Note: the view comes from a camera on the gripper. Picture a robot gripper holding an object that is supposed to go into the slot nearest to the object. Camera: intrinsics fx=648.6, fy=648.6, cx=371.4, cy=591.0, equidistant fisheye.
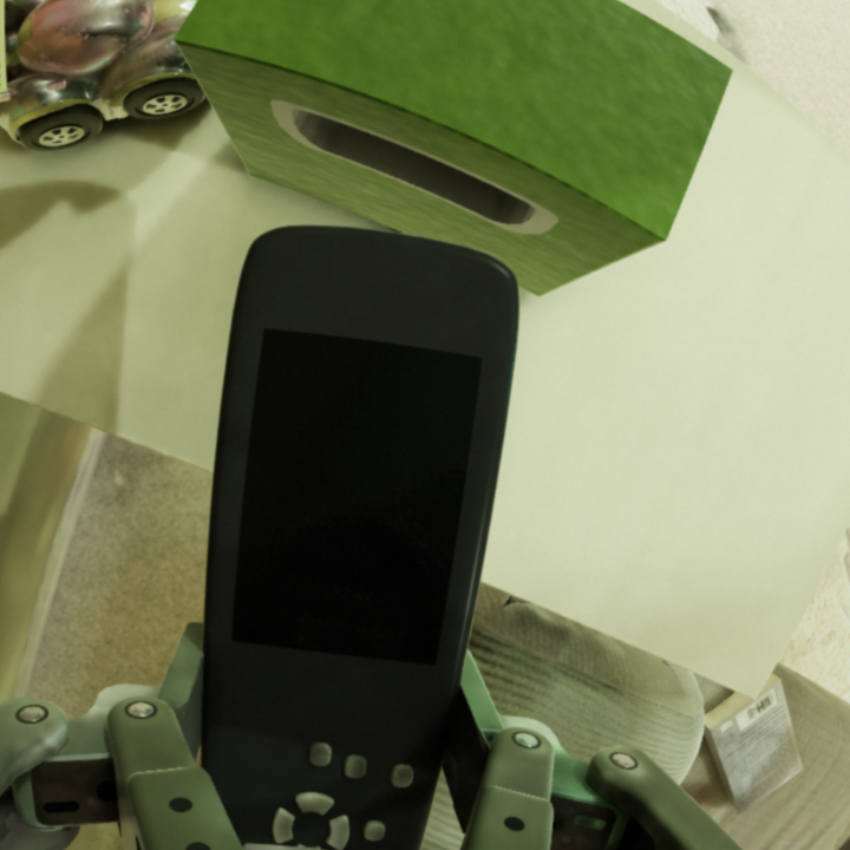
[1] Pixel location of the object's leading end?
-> [388, 233]
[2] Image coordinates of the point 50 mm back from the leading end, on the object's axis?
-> [355, 469]
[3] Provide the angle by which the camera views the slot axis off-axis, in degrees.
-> 70.6°
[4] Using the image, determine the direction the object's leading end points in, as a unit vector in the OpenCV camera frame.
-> [0.13, -0.94, -0.31]
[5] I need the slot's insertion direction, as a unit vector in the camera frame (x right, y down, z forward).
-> [0.40, -0.87, -0.28]
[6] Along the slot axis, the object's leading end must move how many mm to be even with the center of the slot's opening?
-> 23.3 mm
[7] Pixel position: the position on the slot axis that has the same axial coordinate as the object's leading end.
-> [372, 249]
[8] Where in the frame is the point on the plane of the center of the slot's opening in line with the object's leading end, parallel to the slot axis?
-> [433, 141]
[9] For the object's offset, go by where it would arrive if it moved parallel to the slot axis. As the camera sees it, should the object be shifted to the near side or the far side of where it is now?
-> the far side
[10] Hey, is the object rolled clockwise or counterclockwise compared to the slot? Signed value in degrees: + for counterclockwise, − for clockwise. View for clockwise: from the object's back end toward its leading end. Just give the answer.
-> -0.5
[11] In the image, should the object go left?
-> Yes
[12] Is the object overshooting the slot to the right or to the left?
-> right
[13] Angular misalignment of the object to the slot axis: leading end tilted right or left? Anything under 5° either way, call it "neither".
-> left
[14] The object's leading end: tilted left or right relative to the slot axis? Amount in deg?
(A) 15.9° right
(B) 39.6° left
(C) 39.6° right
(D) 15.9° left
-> D
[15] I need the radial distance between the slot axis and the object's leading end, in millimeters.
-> 22.3 mm
